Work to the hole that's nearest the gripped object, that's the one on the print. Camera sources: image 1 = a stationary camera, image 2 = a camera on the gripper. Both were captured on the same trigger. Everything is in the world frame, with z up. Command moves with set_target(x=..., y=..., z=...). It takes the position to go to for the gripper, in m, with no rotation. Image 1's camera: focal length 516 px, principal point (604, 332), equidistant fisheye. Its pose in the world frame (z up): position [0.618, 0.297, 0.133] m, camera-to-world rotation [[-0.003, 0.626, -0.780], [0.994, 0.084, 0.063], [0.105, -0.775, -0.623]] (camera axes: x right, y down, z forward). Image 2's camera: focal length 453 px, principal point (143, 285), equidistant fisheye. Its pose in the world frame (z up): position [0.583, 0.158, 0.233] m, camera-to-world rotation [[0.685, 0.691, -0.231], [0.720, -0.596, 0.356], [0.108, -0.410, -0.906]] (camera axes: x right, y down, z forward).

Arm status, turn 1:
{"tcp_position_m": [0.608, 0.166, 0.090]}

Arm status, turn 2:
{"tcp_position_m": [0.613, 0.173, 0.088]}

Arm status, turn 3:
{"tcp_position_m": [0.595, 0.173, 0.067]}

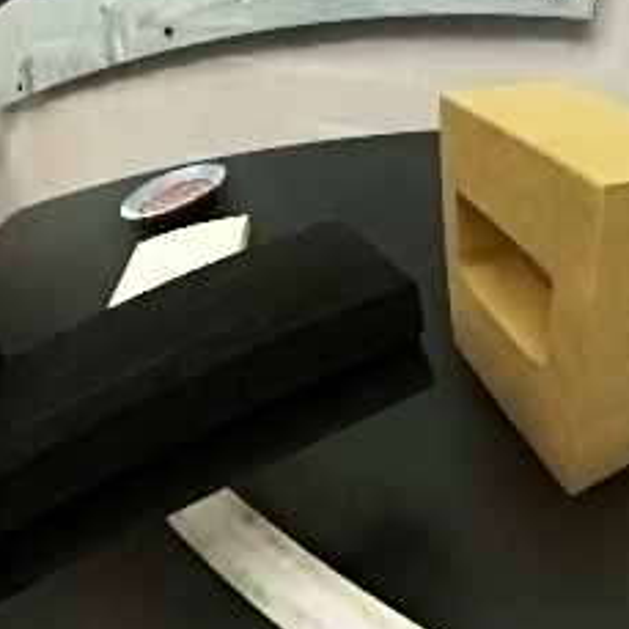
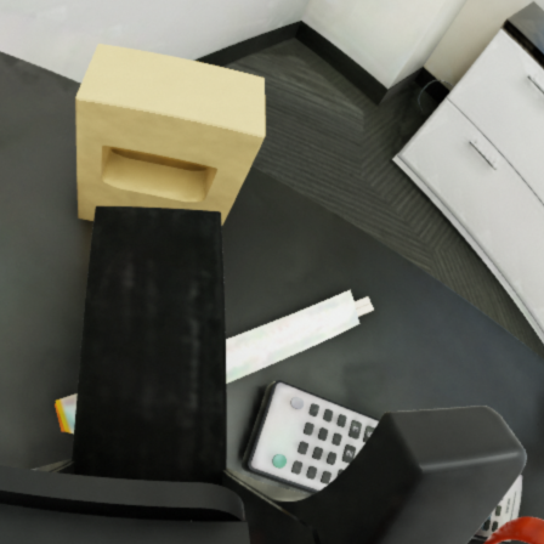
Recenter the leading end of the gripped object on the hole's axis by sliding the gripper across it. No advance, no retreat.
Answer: set_target(x=0.591, y=0.170, z=0.059)

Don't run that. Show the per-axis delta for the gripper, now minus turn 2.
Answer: [-0.018, 0.000, -0.021]
